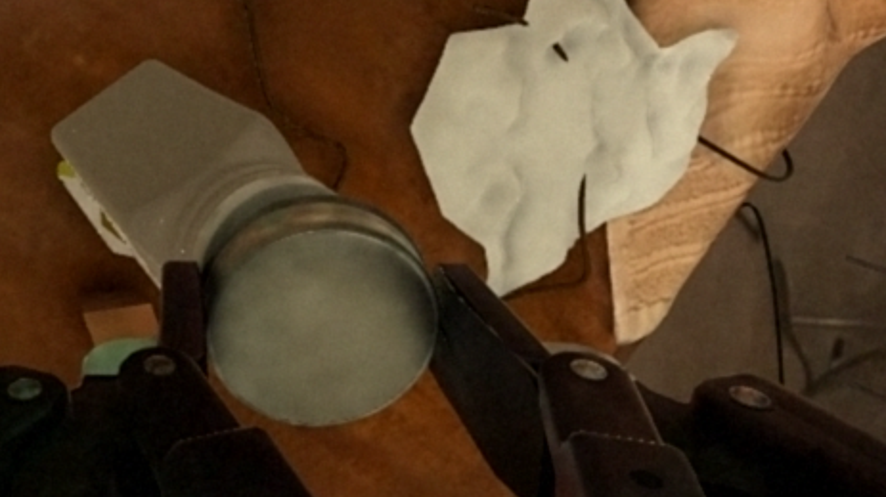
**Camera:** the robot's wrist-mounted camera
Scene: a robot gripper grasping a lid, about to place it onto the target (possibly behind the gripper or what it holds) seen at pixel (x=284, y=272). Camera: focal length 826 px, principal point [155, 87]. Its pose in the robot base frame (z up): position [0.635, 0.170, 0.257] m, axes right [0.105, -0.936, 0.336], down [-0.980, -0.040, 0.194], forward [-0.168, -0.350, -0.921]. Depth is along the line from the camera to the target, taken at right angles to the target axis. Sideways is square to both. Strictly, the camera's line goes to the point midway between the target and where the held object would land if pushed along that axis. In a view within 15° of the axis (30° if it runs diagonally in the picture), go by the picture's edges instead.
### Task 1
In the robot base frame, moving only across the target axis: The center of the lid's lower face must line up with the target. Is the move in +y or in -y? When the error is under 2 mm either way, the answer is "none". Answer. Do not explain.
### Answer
none

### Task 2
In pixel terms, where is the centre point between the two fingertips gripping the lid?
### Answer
[307, 301]

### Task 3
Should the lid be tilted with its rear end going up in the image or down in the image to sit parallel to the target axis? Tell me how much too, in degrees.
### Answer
Up, 19°

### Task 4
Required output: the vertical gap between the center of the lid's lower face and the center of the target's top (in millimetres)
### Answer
11.6 mm

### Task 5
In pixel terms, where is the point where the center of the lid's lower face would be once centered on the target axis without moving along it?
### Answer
[313, 296]

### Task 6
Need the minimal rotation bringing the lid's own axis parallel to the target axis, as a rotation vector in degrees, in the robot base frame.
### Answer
[19, 9, 0]

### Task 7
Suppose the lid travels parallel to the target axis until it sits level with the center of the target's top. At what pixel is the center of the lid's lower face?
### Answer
[283, 273]

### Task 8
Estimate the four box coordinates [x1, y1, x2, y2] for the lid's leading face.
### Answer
[197, 192, 427, 392]

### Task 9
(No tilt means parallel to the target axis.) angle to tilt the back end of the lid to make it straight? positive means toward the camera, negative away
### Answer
-10°

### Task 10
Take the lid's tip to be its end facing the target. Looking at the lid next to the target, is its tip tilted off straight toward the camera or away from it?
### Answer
Its tip is tilted off away from the camera.

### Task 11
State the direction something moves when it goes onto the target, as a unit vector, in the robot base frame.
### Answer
[0.00, 0.00, -1.00]

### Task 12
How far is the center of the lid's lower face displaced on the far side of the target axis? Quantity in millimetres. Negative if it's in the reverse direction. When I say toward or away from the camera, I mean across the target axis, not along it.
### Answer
-0.3

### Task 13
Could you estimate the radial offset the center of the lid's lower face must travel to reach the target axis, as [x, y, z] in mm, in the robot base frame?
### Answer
[0.0, -0.4, 0.0]

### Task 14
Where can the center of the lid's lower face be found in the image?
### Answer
[312, 297]
